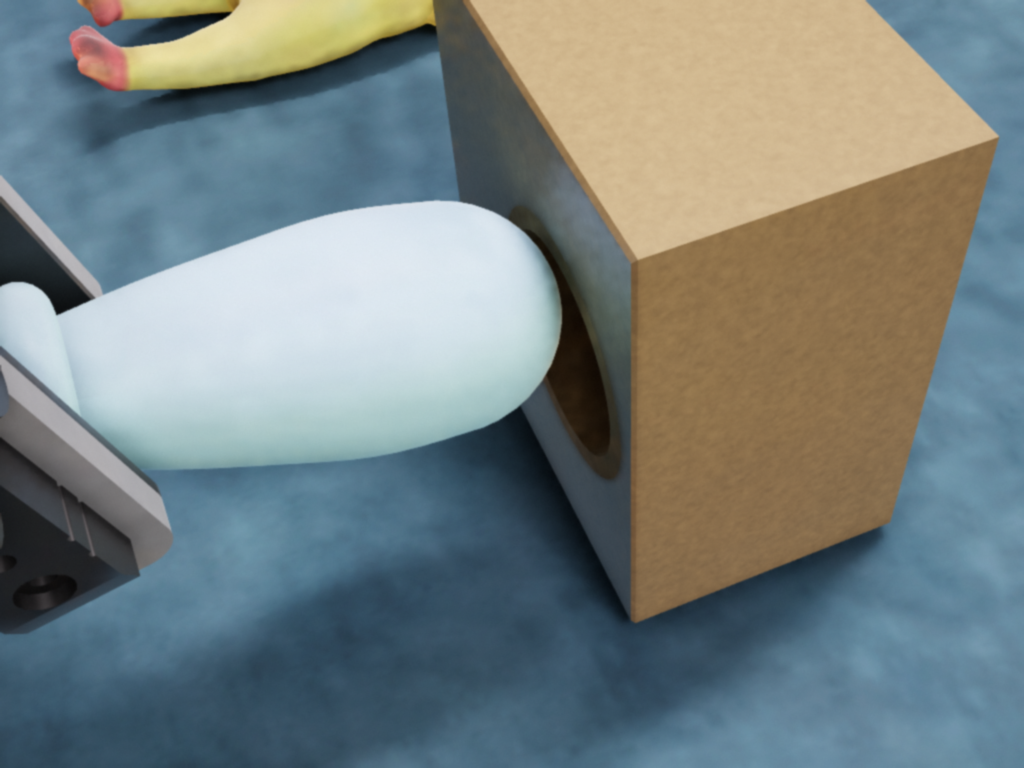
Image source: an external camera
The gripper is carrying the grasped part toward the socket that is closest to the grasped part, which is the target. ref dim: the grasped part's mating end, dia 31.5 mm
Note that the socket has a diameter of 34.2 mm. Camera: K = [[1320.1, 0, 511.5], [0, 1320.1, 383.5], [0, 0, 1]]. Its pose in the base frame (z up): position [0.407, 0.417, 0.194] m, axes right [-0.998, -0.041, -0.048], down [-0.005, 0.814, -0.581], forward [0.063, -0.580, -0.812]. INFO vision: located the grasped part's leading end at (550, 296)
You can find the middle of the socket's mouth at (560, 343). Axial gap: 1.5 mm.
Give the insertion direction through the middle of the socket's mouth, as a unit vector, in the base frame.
[-0.91, -0.41, 0.00]

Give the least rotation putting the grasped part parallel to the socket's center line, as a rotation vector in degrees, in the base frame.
[-5, 11, -1]

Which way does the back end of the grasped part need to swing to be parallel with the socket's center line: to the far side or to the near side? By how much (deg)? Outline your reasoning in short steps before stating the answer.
If it were straight, the grasped part would be seen about 77° from end-on
It's seen about 67° from end-on
Its back end leans 77 - 67 = 10° to the near side, so its leading end points to the far side
Answer: 10 deg to the far side

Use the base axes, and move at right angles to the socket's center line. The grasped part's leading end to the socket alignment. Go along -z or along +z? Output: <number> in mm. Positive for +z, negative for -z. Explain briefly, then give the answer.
Move toward the bottom of the picture ≈ 6.8 mm, along [-0.33, 0.74, -0.59]
Move to the far side ≈ 9.7 mm, along [0.24, -0.54, -0.81]
z: 6.8 × -0.59 + 9.7 × -0.81 = -11.9 mm
Answer: -11.9

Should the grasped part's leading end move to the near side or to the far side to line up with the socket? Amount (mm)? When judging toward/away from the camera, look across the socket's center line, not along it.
9.7 mm to the far side

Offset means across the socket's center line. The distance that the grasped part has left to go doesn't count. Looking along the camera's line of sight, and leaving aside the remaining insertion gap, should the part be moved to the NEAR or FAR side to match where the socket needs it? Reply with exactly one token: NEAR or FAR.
FAR

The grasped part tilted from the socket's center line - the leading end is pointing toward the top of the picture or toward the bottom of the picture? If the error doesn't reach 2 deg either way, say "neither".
down

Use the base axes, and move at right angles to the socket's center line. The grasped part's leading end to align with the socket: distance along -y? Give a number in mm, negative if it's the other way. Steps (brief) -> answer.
Move toward the bottom of the picture ≈ 6.8 mm, along [-0.33, 0.74, -0.59]
Move to the far side ≈ 9.7 mm, along [0.24, -0.54, -0.81]
y: 6.8 × 0.74 + 9.7 × -0.54 = -0.2 mm
Answer: 0.2
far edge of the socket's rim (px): (536, 350)
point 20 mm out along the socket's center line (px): (429, 389)
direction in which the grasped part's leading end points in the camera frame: [0.91, -0.21, 0.35]
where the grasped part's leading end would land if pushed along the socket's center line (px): (560, 292)
